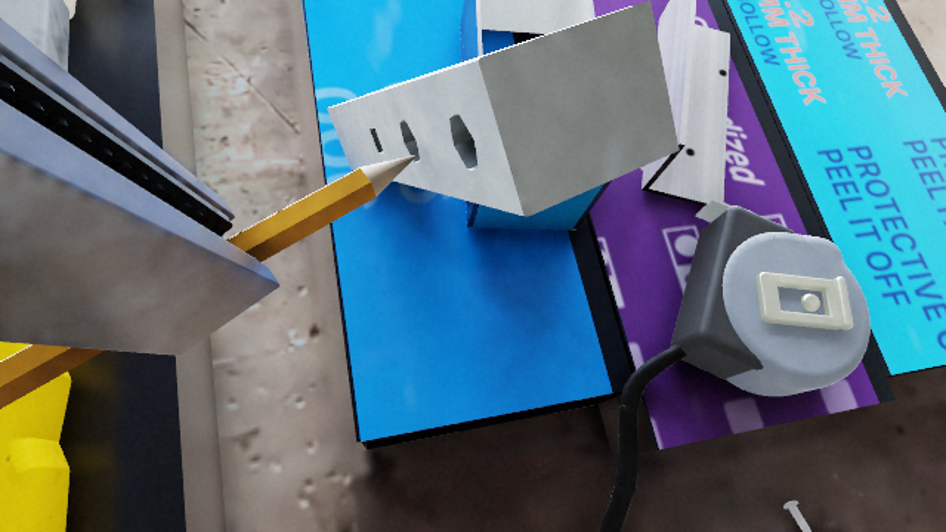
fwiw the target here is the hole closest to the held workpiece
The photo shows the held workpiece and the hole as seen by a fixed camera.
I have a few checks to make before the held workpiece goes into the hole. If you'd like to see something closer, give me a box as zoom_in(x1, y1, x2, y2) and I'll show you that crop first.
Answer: zoom_in(310, 80, 500, 270)
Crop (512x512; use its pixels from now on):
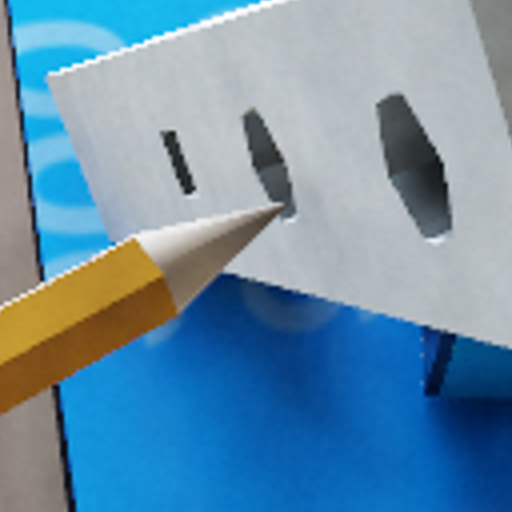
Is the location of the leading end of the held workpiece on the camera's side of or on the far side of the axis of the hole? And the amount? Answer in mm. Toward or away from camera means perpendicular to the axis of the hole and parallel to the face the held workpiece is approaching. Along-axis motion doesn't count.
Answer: 5 mm to the camera's side
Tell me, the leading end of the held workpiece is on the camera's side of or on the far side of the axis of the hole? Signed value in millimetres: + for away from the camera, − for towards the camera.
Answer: -5
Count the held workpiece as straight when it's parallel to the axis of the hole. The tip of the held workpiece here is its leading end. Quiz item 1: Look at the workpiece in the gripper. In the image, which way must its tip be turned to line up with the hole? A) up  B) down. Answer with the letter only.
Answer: B
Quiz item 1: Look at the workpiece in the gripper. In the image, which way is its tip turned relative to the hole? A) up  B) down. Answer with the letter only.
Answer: A
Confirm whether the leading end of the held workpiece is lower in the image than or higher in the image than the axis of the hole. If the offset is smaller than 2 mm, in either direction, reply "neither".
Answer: lower
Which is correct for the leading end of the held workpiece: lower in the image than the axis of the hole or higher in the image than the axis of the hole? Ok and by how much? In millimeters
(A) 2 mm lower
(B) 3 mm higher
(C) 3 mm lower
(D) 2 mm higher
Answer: C
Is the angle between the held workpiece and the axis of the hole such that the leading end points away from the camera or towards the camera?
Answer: away
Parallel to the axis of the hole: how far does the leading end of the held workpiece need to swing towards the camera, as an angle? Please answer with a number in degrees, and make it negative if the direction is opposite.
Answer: 4
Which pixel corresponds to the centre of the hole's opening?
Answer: (269, 166)
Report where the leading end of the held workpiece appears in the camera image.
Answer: (283, 205)
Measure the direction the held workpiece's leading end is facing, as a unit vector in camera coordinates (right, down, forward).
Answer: [0.80, -0.52, 0.31]
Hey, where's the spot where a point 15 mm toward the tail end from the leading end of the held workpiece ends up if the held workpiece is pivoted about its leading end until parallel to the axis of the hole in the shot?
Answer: (102, 273)
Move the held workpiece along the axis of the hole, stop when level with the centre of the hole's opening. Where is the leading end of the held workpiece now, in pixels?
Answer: (301, 199)
